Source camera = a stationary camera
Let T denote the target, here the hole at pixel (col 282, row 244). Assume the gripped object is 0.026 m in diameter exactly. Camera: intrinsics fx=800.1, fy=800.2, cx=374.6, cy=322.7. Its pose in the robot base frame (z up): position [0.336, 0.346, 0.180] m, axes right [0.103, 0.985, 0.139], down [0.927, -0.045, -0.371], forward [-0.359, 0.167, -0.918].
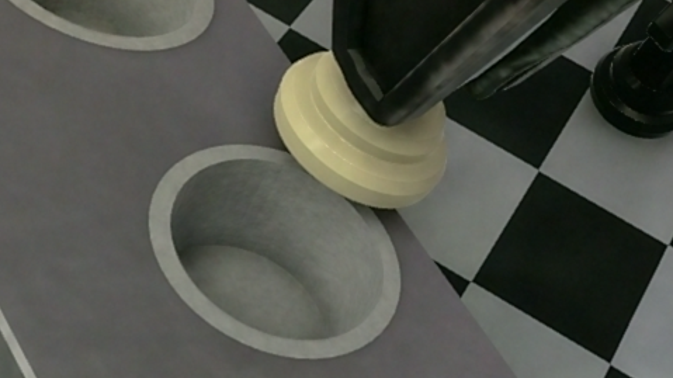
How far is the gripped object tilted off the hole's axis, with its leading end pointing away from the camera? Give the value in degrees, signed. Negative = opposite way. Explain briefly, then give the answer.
Leading end at [356, 138]
10 mm back along its center line: [390, 87]
If it were straight, that would be at [387, 86]
The difference has a component of 0.8 px further from the camera
At about 4.16 px/mm, that's 0.8 / 4.16 = 0.2 mm
Its rear end leans asin(0.2 / 10) = 1° that way, so its leading end points nearer to the camera
=> -1
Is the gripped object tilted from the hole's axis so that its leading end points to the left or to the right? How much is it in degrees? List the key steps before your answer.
Leading end at [356, 138]
10 mm back along its center line: [390, 87]
If it were straight, that would be at [387, 86]
The difference has a component of 2.3 px to the right
At about 7.53 px/mm, that's 2.3 / 7.53 = 0.3 mm
Its rear end leans asin(0.3 / 10) = 2° that way, so its leading end points to the left
=> left, 2°
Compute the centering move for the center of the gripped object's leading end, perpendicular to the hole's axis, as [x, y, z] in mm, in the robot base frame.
[17.7, -10.5, 7.3]
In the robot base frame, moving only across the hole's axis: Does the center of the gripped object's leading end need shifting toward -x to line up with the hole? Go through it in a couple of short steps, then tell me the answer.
Move to the right ≈ -1.4 mm, along [0.50, 0.84, -0.20]
Move further from the camera ≈ -21.8 mm, along [-0.84, 0.43, -0.32]
x: -1.4 × 0.5 + -21.8 × -0.84 = 17.6 mm
=> no
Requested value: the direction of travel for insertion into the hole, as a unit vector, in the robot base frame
[0.19, -0.33, -0.93]
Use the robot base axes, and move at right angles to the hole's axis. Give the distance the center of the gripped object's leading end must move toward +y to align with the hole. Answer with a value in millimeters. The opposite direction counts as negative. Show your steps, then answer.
Move to the right ≈ -1.4 mm, along [0.50, 0.84, -0.20]
Move further from the camera ≈ -21.8 mm, along [-0.84, 0.43, -0.32]
y: -1.4 × 0.84 + -21.8 × 0.43 = -10.6 mm
=> -10.6
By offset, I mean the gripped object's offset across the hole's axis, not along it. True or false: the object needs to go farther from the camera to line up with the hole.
False
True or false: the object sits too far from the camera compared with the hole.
True
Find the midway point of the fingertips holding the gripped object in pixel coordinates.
[381, 24]
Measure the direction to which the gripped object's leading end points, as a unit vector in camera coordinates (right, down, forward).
[-0.46, 0.53, 0.71]
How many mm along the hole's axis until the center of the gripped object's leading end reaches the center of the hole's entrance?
3.9 mm
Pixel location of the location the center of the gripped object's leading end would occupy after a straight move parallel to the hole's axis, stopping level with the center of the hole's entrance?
[345, 157]
